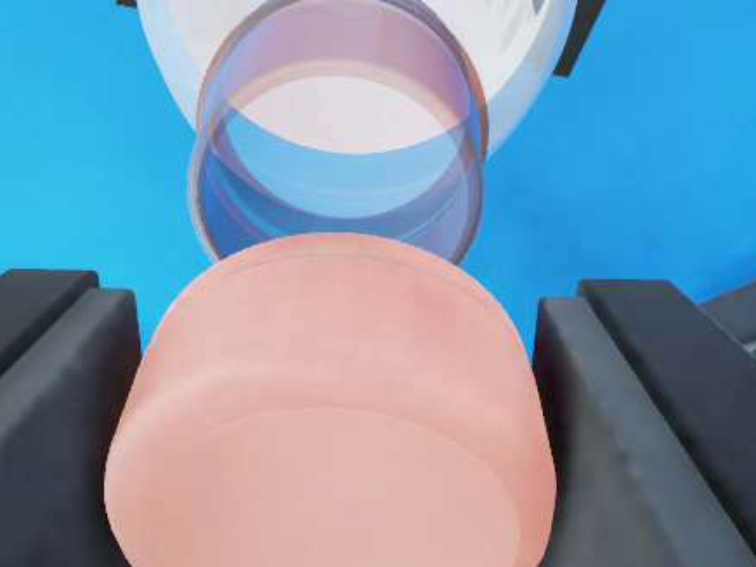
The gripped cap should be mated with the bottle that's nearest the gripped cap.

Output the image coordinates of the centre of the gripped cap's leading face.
(338, 391)
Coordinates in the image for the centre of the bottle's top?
(335, 207)
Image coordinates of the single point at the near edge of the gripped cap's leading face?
(354, 228)
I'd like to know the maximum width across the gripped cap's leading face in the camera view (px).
380 px
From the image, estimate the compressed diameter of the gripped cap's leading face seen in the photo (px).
284 px
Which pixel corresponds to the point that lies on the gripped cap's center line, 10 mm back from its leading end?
(332, 487)
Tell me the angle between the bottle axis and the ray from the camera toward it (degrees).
28 degrees
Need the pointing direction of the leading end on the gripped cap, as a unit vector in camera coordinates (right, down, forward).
[0.02, -0.64, 0.77]
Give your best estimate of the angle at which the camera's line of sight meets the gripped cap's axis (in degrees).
42 degrees
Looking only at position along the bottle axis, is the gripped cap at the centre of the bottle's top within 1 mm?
no
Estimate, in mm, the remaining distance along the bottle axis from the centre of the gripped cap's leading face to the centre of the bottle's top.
13.4 mm
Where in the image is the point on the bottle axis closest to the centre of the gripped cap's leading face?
(326, 295)
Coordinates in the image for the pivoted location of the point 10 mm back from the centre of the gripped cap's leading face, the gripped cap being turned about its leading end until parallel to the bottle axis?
(332, 485)
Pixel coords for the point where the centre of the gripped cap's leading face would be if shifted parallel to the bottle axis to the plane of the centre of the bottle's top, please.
(345, 296)
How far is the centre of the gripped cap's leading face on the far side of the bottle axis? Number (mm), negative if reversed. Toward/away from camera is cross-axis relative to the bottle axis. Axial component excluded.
9.0
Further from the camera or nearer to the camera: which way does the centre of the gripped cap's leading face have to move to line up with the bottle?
nearer
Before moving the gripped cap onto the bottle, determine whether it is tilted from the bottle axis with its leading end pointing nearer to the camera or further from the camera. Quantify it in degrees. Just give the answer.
nearer, 1 degree
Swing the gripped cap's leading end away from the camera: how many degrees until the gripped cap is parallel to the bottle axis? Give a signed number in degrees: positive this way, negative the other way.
1
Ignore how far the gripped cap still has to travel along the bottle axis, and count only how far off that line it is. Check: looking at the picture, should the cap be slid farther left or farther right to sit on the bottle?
Farther left
